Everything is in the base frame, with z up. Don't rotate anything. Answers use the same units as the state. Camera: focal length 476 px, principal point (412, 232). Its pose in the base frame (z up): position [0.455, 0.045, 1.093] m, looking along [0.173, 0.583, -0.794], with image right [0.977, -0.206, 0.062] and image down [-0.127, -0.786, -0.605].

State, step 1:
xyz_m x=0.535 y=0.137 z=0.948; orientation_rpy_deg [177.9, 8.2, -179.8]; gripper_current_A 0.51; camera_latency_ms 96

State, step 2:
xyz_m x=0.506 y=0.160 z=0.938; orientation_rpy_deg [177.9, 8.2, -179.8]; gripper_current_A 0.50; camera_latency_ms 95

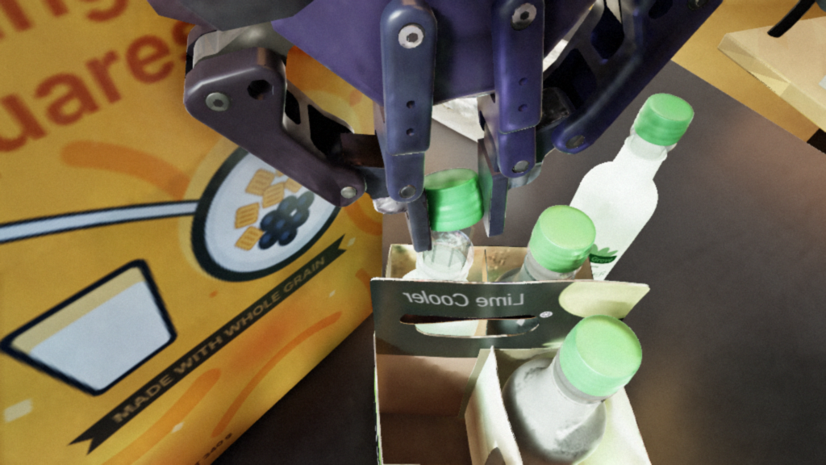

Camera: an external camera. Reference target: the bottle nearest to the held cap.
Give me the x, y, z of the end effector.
x=0.506 y=0.160 z=0.938
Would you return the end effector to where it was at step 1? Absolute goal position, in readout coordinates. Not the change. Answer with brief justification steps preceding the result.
Now at x=0.506 y=0.160 z=0.938
Move by x=0.029 y=-0.023 z=0.010
x: 0.506 + 0.029 = 0.535
y: 0.160 - 0.023 = 0.137
z: 0.938 + 0.010 = 0.948
Final answer: x=0.535 y=0.137 z=0.948
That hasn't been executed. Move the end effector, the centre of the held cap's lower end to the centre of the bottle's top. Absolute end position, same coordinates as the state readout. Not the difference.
x=0.505 y=0.160 z=0.931
